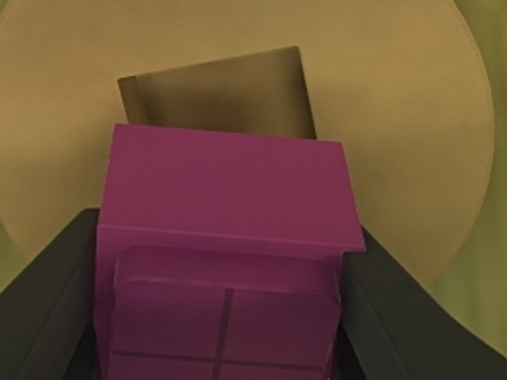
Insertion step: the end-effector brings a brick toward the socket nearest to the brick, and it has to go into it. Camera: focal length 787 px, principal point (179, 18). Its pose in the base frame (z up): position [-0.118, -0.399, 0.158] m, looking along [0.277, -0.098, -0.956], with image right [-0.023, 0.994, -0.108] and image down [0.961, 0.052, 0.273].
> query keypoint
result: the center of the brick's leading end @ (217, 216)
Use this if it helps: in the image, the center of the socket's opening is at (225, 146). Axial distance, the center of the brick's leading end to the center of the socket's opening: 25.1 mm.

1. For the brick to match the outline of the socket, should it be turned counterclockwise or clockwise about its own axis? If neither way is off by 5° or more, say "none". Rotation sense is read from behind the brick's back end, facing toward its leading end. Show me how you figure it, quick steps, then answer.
Across its leading end, its midline runs from (110, 207) to (323, 225)
Matched to the socket, that would run from (114, 232) to (323, 199)
So it's rolled about 19° clockwise
Final answer: Counterclockwise

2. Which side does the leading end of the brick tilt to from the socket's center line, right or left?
Left

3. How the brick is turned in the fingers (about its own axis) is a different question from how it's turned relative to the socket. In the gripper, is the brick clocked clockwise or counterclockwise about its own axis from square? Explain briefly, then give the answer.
Across its leading end, its midline runs from (110, 207) to (323, 225)
Square in the fingers, that would run from (110, 216) to (324, 216)
So it's rolled about 6° clockwise
Final answer: Clockwise

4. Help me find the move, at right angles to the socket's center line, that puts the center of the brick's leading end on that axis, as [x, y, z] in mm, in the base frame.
[0.4, 0.0, 0.0]

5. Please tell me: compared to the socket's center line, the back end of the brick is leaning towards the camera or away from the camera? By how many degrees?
14° away

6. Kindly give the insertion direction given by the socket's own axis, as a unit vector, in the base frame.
[0.00, 0.00, -1.00]

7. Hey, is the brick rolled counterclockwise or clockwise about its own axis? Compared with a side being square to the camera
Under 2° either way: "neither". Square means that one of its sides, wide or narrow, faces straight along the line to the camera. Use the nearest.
Clockwise

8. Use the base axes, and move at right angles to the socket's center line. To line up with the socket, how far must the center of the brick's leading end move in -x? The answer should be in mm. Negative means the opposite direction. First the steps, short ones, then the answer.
Move right ≈ 0.0 mm, along [0.07, 1.00, 0.00]
Move away from the camera ≈ 0.4 mm, along [1.00, -0.07, 0.00]
x: 0.0 × 0.07 + 0.4 × 1.0 = 0.4 mm
Final answer: -0.4

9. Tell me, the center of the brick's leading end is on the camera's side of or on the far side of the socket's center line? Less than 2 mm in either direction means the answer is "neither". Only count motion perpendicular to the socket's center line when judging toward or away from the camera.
neither
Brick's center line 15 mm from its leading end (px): (217, 298)
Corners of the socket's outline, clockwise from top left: (116, 78), (298, 45), (332, 213), (159, 238)
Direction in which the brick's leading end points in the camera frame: [0.03, -0.51, 0.86]
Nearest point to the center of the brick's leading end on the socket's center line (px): (216, 218)
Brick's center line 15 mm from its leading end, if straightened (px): (209, 275)
